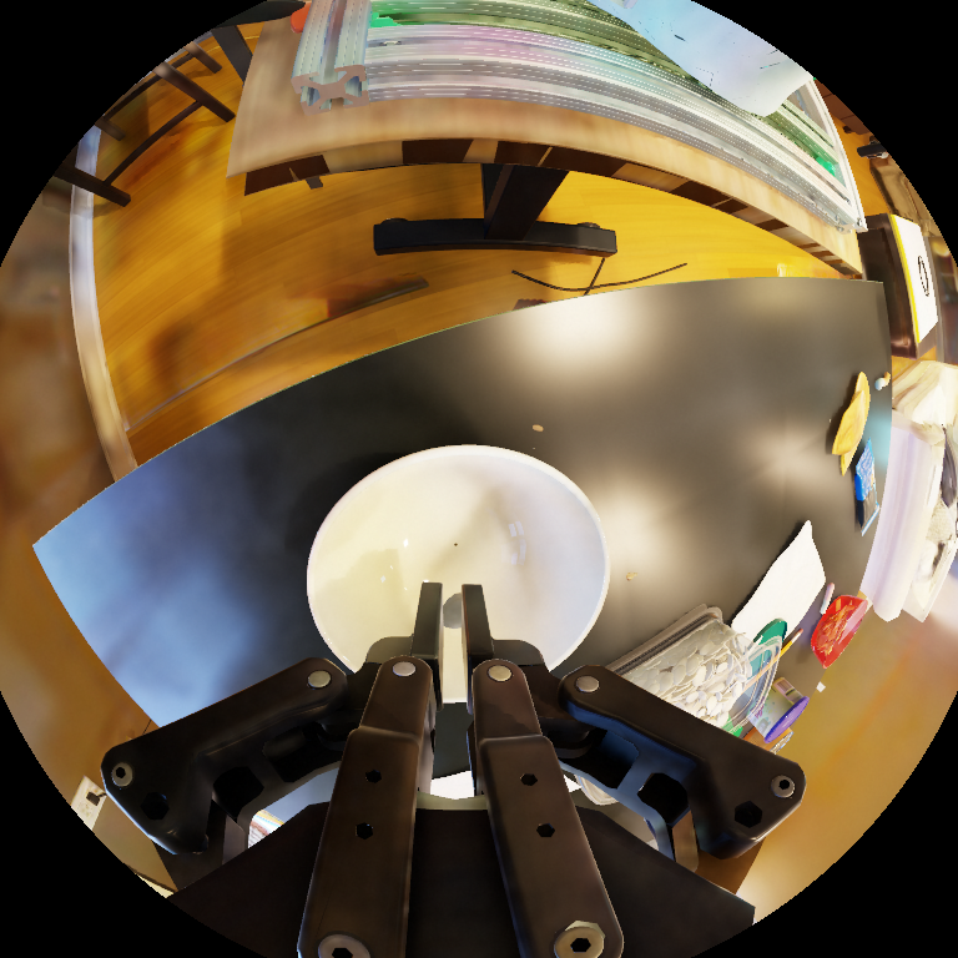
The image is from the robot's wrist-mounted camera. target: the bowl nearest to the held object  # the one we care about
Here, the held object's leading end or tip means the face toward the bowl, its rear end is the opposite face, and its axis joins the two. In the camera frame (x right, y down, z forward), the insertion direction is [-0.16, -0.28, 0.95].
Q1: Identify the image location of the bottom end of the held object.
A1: [457, 608]

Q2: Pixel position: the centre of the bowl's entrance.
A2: [465, 605]

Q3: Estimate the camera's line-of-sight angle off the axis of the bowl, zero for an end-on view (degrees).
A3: 37°

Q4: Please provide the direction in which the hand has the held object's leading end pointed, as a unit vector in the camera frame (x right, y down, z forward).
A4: [-0.12, -0.56, 0.82]

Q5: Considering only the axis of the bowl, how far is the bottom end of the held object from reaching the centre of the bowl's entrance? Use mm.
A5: 8 mm

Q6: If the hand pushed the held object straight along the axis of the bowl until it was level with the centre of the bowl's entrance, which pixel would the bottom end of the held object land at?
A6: [454, 595]

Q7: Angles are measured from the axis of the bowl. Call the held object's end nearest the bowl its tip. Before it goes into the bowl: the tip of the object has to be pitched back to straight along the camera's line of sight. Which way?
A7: Away from the lens

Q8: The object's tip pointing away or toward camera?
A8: toward

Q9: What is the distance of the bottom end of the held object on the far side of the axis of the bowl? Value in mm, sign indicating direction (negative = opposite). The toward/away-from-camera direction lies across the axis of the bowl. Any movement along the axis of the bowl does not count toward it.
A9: -5

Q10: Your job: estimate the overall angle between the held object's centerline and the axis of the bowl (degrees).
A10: 18°
